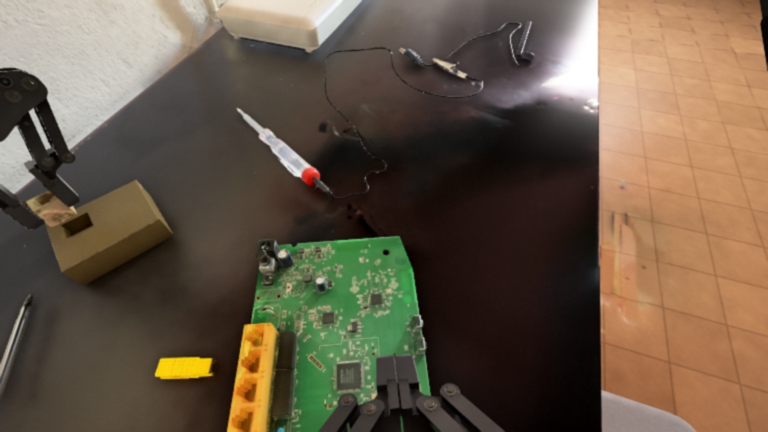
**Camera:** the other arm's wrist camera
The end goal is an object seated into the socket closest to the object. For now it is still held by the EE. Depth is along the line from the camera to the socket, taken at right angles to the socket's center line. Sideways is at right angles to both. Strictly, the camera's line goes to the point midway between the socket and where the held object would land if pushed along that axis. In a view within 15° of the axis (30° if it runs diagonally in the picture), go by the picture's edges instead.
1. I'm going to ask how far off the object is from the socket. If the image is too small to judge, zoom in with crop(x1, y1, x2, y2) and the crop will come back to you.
crop(40, 160, 140, 260)
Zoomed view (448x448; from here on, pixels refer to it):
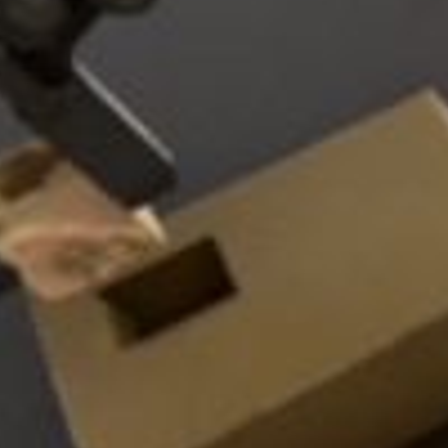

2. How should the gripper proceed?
Roll the object 3° clockwise, as seen from its top. Then guide it straight in.

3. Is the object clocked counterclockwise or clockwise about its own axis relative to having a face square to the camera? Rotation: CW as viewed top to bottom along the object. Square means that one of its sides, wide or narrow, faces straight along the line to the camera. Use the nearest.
clockwise

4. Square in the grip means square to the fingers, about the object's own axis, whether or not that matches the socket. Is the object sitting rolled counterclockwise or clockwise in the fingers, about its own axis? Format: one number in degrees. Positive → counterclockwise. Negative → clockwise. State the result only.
-9
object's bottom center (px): [95, 248]
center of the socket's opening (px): [159, 295]
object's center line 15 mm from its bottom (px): [14, 183]
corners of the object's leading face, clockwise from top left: [24, 255], [141, 194], [166, 241], [47, 305]
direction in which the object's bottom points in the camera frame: [0.04, 0.61, 0.79]
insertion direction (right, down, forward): [0.02, 0.59, 0.81]
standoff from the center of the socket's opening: 12.9 mm
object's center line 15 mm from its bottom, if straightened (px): [15, 185]
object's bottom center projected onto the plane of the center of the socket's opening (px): [157, 297]
